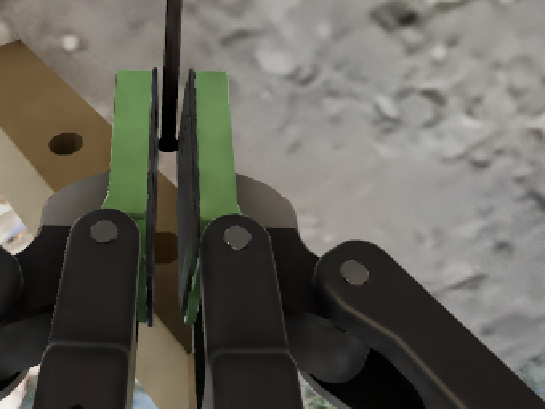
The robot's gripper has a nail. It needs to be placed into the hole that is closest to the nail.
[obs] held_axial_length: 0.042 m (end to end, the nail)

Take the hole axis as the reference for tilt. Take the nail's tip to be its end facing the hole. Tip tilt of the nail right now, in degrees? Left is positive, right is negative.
+4.5°
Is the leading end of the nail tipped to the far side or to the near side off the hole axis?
Near side
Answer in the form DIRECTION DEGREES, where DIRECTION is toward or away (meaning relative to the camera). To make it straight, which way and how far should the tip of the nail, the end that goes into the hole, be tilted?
away 9.3
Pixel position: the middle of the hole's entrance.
(162, 247)
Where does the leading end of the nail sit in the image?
(167, 146)
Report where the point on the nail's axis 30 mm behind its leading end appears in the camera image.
(173, 21)
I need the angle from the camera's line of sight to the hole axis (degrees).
43.7 degrees
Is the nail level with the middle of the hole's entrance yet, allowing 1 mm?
No
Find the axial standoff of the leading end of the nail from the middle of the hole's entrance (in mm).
31.0 mm
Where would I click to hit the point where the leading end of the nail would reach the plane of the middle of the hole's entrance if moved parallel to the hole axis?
(172, 246)
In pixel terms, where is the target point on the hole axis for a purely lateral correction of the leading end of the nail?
(157, 147)
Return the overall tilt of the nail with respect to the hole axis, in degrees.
10.3 degrees
